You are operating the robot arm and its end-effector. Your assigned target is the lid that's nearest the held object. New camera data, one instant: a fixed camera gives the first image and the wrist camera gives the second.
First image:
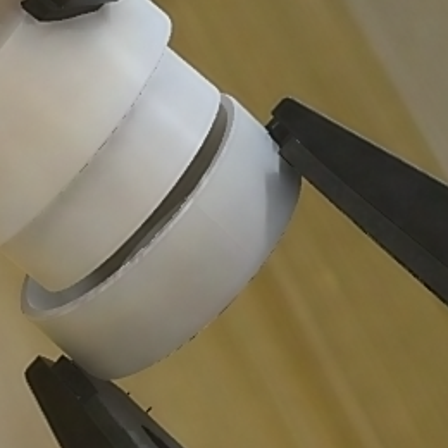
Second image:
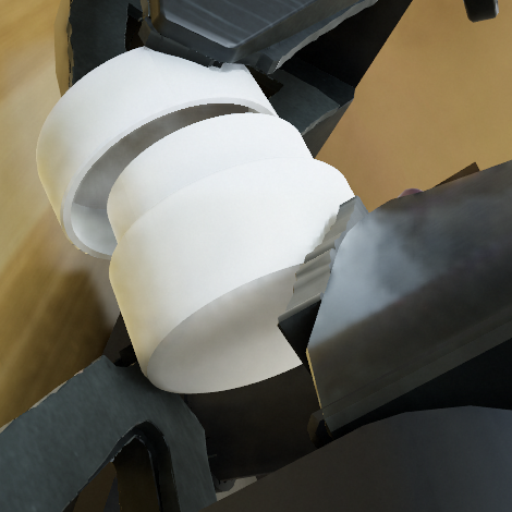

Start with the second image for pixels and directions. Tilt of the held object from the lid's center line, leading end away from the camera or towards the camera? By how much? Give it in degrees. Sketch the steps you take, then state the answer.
Leading end at (208,184)
20 mm back along its center line: (262,307)
If it were straight, that would be at (274,300)
The difference has a component of 0.6 px away from the camera
At about 3.1 px/mm, that's 0.6 / 3.1 = 0.2 mm
Its back end leans asin(0.2 / 20) = 1° that way, so its leading end points towards the camera
So: 1 degree towards

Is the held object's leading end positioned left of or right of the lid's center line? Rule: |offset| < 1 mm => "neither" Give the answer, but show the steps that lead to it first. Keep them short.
Leading end at (208,184), lid at (178,186)
Gap along the axis ≈ 1.8 mm
Pushed straight in, it lands at (203,175)
Its miss has a component of 26.8 px right
Scale that way ≈ 7.19 px/mm
Offset = 26.8 / 7.19 = 3.7 mm
So: right

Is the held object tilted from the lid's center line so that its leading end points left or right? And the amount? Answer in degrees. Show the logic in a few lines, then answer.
Leading end at (208,184)
20 mm back along its center line: (262,307)
If it were straight, that would be at (274,300)
The difference has a component of 13.9 px left
At about 7.81 px/mm, that's 13.9 / 7.81 = 1.8 mm
Its back end leans asin(1.8 / 20) = 5° that way, so its leading end points right
So: 5 degrees right

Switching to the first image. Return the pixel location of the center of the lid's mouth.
(125,204)

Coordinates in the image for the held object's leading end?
(130,188)

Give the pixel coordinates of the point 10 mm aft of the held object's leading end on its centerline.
(62,131)

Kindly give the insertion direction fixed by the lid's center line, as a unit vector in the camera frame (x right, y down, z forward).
[0.72, 0.66, 0.21]

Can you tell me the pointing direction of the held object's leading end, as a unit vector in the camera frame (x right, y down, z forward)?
[0.77, 0.63, 0.14]

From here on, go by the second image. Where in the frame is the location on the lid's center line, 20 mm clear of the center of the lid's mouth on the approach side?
(241,301)

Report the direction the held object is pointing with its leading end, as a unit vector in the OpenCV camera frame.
[-0.37, -0.82, 0.43]

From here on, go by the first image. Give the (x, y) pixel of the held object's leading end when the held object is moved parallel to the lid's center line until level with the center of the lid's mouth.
(142,199)
